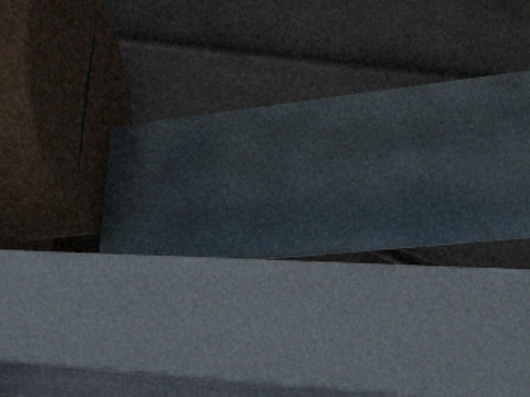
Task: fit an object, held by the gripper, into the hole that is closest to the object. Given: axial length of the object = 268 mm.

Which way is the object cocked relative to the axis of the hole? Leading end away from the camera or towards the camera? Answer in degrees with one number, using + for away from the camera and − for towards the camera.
-1
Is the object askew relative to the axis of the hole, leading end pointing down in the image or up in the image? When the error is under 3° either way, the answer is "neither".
neither
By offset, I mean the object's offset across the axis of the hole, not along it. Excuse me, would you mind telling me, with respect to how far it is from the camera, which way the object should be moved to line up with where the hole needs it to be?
Nearer the camera
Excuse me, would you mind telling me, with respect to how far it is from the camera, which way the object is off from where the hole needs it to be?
Too far from the camera
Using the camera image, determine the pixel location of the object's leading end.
(104, 196)
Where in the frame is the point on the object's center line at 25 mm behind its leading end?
(186, 187)
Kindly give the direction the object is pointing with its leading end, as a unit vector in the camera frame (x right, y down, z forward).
[-0.91, 0.16, 0.37]
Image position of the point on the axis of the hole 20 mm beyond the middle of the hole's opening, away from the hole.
(149, 85)
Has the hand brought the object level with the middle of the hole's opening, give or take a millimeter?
Yes
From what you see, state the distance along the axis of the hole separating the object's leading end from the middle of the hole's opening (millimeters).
0.4
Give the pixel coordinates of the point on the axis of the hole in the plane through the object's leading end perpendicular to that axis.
(87, 95)
